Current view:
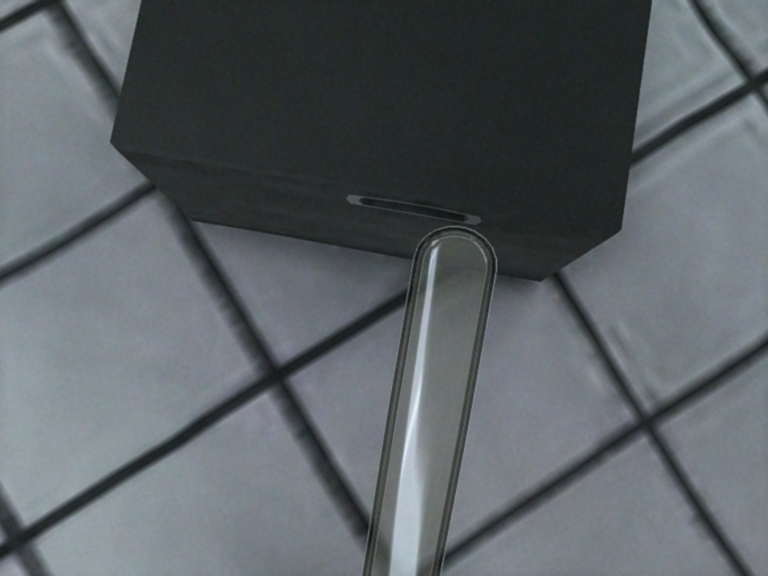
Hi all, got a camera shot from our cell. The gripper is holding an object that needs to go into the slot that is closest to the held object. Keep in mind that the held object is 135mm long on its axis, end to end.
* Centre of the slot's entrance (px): (413, 209)
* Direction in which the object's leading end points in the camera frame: [0.16, -0.98, -0.06]

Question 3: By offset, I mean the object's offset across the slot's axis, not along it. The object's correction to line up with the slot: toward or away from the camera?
Toward

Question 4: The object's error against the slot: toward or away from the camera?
Away
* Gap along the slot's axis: 0.4 mm

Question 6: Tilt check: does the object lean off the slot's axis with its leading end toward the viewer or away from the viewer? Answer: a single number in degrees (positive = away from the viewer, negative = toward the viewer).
-10.8

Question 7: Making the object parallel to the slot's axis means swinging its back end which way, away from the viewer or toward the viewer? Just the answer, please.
Toward
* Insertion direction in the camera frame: [0.17, -0.98, 0.13]
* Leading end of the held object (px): (461, 226)
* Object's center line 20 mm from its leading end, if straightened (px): (435, 386)
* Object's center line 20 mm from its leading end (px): (434, 383)
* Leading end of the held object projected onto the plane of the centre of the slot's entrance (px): (462, 223)
